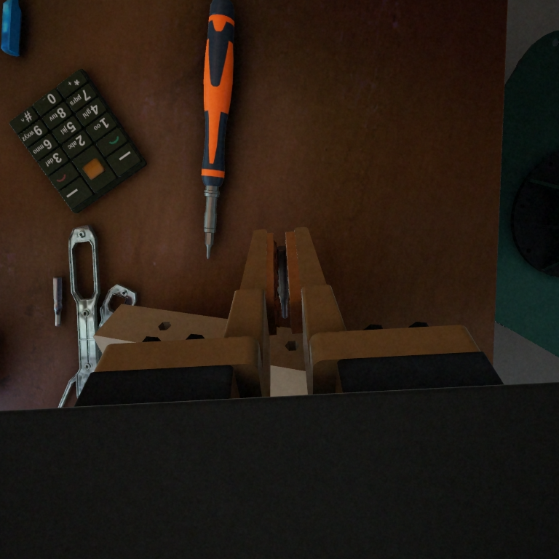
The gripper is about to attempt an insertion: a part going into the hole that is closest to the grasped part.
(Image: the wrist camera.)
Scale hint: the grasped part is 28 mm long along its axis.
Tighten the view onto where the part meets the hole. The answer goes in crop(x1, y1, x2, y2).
crop(220, 240, 350, 370)
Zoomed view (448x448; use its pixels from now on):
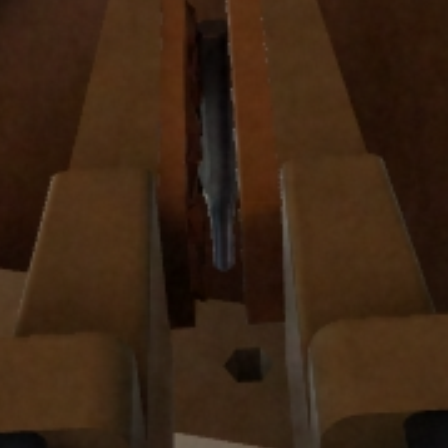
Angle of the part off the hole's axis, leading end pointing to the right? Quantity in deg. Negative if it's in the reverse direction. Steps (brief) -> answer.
Leading end at x=224, y=266
20 mm back along its center line: x=216, y=100
If it were straight, that would be at x=213, y=116
The difference has a component of 4.1 px to the right
At about 10.22 px/mm, that's 4.1 / 10.22 = 0.4 mm
Its back end leans asin(0.4 / 20) = 1° that way, so its leading end points to the left
So: -1
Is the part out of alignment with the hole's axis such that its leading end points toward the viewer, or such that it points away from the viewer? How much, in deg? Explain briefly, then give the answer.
Leading end at x=224, y=266
20 mm back along its center line: x=216, y=100
If it were straight, that would be at x=213, y=116
The difference has a component of 17.7 px away from the viewer
At about 6.15 px/mm, that's 17.7 / 6.15 = 2.9 mm
Its back end leans asin(2.9 / 20) = 8° that way, so its leading end points toward the viewer
So: toward, 8 degrees
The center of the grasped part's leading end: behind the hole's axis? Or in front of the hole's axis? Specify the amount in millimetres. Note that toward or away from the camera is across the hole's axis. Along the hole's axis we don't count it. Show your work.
Leading end at x=224, y=266, hole at x=248, y=364
Gap along the axis ≈ 15.1 mm
Pushed straight in, it lands at x=230, y=362
Its miss has a component of 3.4 px away from the viewer
Scale that way ≈ 6.7 px/mm
Offset = 3.4 / 6.7 = 0.5 mm
So: behind, 0.5 mm
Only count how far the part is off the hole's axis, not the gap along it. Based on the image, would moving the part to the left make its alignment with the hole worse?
Yes
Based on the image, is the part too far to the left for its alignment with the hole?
Yes
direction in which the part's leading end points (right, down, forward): [0.04, 0.87, 0.50]
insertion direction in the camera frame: [0.06, 0.79, 0.62]
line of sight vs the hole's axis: 41 degrees
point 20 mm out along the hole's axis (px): x=241, y=234
